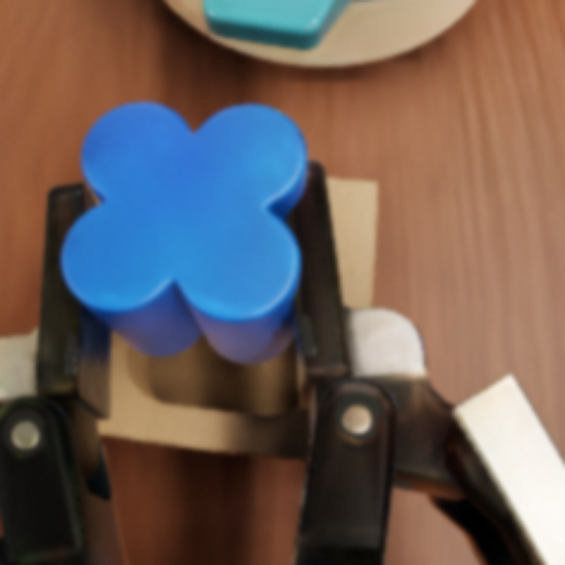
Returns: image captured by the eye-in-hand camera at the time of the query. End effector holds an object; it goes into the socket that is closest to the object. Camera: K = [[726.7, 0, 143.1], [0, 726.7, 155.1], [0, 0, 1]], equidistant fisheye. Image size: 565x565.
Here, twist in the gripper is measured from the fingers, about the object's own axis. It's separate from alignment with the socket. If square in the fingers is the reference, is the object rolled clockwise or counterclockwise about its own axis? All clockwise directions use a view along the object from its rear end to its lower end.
Clockwise
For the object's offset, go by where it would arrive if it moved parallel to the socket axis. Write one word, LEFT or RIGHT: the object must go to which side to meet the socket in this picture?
RIGHT
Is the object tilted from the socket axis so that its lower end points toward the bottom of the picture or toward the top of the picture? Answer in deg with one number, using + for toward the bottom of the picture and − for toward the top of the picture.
1
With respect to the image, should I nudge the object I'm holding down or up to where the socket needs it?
down
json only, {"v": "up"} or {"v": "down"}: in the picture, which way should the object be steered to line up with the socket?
{"v": "down"}
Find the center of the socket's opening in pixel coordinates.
(226, 319)
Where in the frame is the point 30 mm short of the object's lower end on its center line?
(192, 225)
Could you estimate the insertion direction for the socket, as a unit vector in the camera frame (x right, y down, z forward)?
[0.18, 0.41, 0.90]
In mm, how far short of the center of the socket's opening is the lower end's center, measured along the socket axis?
Can't tell exactly from nearly end-on: roughly 0 to 8 mm. A side view would settle it.
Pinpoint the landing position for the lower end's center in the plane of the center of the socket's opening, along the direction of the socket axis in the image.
(213, 280)
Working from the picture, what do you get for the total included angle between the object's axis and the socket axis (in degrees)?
1°
